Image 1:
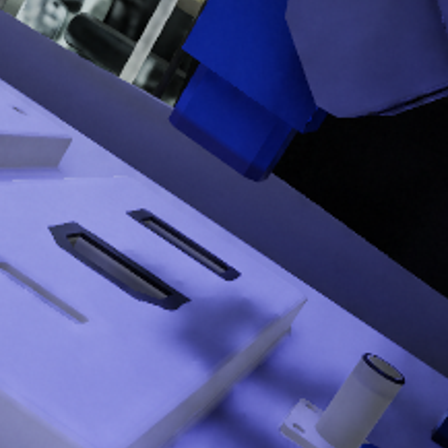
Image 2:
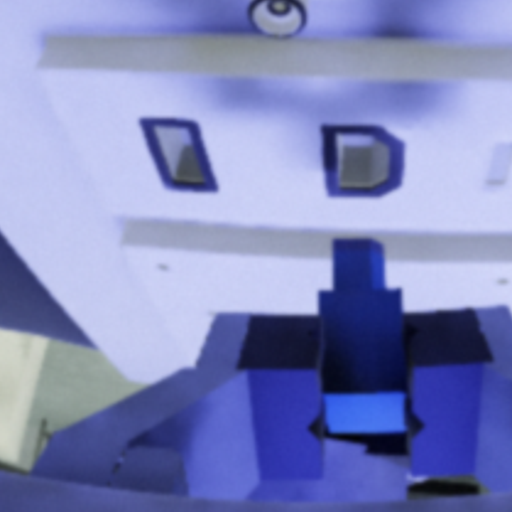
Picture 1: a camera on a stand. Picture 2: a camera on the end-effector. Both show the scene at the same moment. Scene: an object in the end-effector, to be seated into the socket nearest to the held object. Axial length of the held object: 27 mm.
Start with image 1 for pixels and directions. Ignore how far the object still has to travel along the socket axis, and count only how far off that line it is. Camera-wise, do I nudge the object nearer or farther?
farther
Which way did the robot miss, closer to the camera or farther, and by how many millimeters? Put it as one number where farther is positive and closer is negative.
-1.5 mm
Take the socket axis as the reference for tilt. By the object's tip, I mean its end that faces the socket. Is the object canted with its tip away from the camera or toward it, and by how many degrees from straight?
Tip away from the camera, 4°
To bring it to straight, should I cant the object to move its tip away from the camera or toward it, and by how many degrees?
Tip toward the camera, 4°
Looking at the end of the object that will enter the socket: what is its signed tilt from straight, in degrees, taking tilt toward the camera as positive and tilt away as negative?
-4°
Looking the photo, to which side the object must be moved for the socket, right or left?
Left
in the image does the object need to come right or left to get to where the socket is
left
